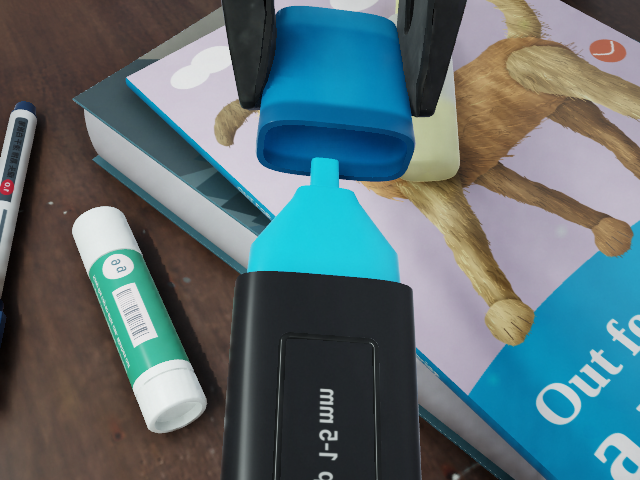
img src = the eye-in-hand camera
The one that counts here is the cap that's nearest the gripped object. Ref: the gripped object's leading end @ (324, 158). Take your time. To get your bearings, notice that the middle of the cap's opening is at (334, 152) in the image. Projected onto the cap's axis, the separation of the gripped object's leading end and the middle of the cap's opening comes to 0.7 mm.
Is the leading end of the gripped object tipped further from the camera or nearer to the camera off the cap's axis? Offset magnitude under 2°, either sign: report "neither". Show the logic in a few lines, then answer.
Leading end at (324, 158)
30 mm back along its center line: (322, 321)
If it were straight, that would be at (324, 309)
The difference has a component of 13.3 px further from the camera
At about 3.39 px/mm, that's 13.3 / 3.39 = 3.9 mm
Its tail end leans asin(3.9 / 30) = 7° that way, so its leading end points nearer to the camera
Answer: Nearer
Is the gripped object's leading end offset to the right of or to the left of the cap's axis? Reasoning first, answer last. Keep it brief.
Leading end at (324, 158), cap at (334, 152)
Gap along the axis ≈ 0.7 mm
Pushed straight in, it lands at (324, 155)
Its miss has a component of 10.0 px to the left
Scale that way ≈ 5.83 px/mm
Offset = 10.0 / 5.83 = 1.7 mm
Answer: Left
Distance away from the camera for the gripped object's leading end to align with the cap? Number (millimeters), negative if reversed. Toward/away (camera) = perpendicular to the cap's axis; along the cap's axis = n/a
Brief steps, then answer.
Leading end at (324, 158), cap at (334, 152)
Gap along the axis ≈ 0.7 mm
Pushed straight in, it lands at (324, 155)
Its miss has a component of 2.8 px further from the camera
Scale that way ≈ 4.03 px/mm
Offset = 2.8 / 4.03 = 0.7 mm
Answer: -0.7
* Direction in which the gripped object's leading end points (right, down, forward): [0.02, -0.88, 0.48]
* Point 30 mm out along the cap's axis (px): (335, 303)
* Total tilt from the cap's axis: 8°
